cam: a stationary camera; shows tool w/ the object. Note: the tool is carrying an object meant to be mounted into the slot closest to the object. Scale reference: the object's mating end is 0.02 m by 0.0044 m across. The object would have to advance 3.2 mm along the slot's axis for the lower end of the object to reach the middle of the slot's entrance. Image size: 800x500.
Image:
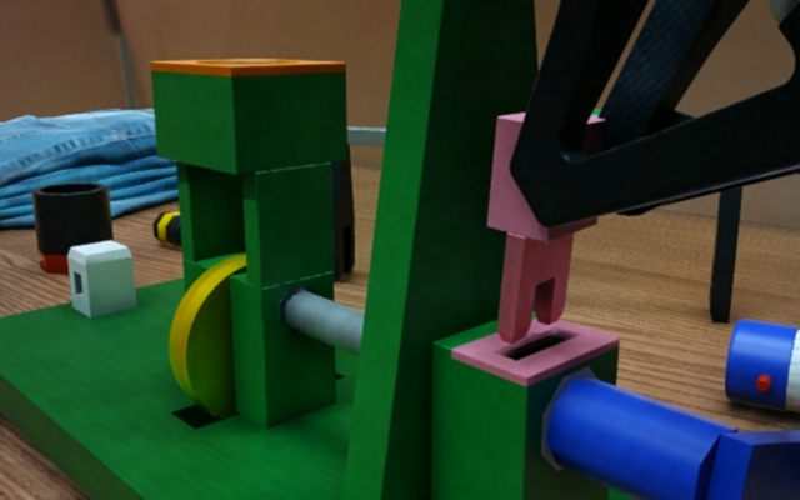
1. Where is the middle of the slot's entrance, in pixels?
(537, 343)

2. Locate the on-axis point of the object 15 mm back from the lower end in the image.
(538, 263)

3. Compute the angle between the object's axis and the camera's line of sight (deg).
67

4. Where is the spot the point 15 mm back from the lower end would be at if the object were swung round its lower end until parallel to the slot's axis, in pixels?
(533, 262)

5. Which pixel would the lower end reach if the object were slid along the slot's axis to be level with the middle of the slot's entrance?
(530, 345)

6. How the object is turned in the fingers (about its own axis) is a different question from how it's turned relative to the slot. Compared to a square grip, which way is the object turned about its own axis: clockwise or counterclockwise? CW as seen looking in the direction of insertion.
counterclockwise

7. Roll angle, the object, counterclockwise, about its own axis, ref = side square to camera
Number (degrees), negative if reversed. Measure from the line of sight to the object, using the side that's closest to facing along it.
-29

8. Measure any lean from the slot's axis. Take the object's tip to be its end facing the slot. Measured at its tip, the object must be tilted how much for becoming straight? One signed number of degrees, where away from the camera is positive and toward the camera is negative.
-3°

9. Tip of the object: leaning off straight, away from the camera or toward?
Away

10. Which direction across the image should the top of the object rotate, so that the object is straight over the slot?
Left

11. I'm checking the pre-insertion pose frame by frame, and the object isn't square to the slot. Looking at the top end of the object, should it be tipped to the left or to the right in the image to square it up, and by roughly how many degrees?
To the left, about 4°

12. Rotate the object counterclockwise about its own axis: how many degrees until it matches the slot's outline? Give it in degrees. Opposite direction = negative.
-7

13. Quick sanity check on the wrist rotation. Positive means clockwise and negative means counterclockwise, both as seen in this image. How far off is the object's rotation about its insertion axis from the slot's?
-7°

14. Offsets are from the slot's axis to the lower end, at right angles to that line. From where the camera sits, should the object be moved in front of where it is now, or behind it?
behind

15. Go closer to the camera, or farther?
Farther.

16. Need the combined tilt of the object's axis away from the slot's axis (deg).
5
